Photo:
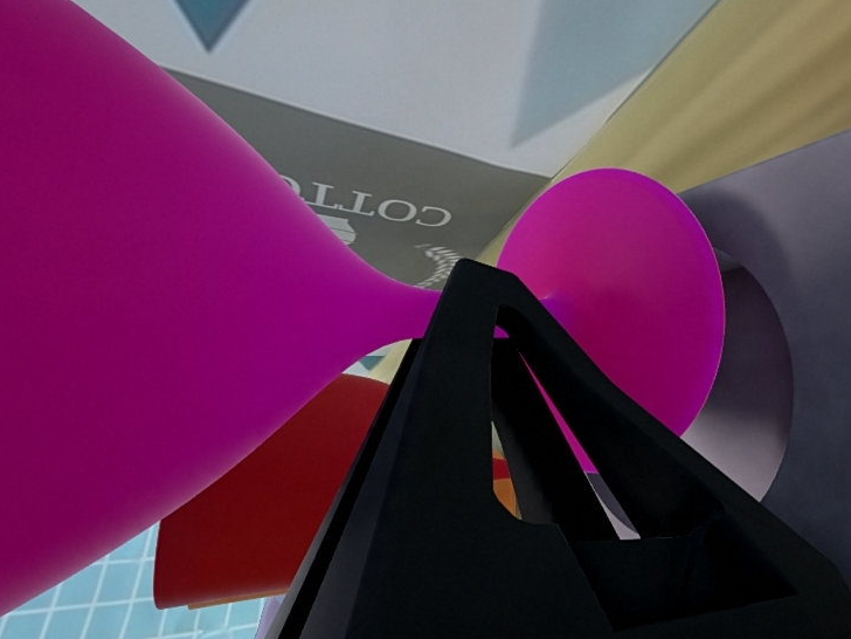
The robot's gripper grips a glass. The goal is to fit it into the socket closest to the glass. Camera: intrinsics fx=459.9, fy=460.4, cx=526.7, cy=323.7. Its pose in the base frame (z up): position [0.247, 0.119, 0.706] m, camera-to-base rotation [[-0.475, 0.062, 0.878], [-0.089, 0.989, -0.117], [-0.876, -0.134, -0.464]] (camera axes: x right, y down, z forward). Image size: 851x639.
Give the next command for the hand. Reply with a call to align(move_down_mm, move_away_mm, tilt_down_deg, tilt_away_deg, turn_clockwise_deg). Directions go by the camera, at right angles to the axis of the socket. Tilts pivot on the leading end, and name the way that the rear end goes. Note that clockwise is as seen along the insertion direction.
align(14.7, -3.3, -6, 14, 0)
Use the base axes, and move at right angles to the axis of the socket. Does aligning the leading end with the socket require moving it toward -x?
Yes
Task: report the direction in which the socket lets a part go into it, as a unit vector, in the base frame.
[0.00, 0.00, -1.00]
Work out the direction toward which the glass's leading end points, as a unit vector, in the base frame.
[0.23, -0.12, -0.96]
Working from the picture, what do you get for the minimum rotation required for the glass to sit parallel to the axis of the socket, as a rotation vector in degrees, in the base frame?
[7, 14, 0]
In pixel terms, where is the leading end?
[581, 320]
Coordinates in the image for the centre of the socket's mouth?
[651, 385]
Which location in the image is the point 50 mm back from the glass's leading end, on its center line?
[402, 313]
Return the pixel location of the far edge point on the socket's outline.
[571, 369]
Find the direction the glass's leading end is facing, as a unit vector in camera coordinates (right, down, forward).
[0.75, 0.02, 0.67]
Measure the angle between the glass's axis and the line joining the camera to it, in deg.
41 degrees
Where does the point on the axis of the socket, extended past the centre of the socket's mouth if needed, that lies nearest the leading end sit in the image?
[581, 378]
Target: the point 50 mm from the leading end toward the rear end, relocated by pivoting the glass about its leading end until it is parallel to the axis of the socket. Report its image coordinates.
[384, 287]
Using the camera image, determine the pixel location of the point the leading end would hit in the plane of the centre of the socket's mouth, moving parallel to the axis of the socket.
[649, 331]
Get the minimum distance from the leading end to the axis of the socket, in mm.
15 mm
